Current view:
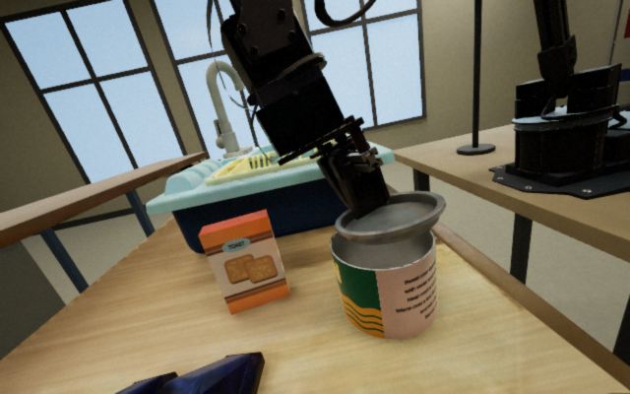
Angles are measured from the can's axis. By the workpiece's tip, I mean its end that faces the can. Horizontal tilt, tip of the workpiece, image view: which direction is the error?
Right
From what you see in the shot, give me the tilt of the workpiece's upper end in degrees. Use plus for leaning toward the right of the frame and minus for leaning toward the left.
-8°
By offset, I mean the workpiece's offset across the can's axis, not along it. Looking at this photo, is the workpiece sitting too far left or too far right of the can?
It's sitting too far right.
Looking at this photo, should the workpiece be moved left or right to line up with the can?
It should be moved left.
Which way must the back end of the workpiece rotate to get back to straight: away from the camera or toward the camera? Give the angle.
Toward the camera, 6°
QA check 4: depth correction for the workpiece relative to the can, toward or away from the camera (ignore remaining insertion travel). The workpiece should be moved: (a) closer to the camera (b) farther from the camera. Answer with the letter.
a
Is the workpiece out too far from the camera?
Yes
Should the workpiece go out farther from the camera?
No
